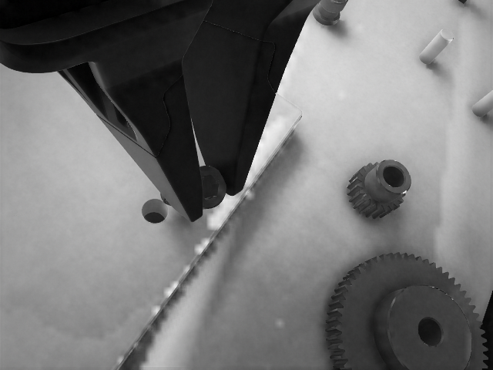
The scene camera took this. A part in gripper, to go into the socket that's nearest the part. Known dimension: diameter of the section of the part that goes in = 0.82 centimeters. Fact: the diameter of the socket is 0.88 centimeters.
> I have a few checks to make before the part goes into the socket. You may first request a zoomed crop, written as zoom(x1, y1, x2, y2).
zoom(90, 120, 230, 260)
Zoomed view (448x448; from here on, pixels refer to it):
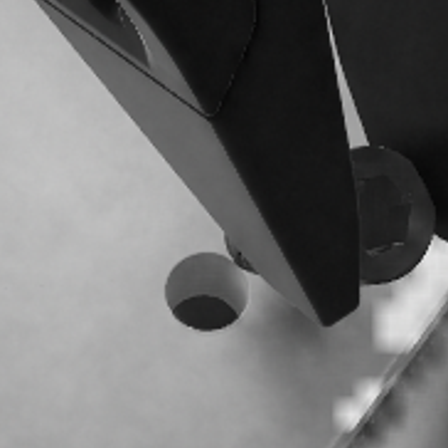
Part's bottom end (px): (260, 237)
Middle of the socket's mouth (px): (207, 291)
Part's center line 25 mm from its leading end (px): (361, 217)
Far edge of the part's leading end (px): (268, 201)
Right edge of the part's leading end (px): (294, 244)
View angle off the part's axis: 22.6 degrees
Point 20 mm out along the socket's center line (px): (215, 222)
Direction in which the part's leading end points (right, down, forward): [-0.53, 0.10, 0.84]
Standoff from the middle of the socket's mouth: 6 mm
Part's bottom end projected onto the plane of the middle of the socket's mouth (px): (256, 258)
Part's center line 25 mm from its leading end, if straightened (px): (279, 137)
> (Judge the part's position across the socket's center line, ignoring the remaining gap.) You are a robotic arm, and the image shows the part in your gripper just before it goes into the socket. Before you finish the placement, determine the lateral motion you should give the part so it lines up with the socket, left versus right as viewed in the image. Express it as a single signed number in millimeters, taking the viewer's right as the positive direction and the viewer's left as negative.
-5 mm
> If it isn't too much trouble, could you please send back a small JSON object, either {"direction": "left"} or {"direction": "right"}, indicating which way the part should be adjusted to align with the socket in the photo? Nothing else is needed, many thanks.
{"direction": "left"}
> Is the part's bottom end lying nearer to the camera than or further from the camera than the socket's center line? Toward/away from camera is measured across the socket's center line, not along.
Further
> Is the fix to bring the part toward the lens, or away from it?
Toward the lens, 5 mm.
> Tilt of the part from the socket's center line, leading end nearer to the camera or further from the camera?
Further
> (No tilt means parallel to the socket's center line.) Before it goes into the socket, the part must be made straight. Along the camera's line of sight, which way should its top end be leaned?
Away from the camera
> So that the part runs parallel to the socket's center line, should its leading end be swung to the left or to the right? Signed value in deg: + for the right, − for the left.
+20.3
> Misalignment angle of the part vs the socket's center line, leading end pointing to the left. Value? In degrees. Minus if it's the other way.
+20.3
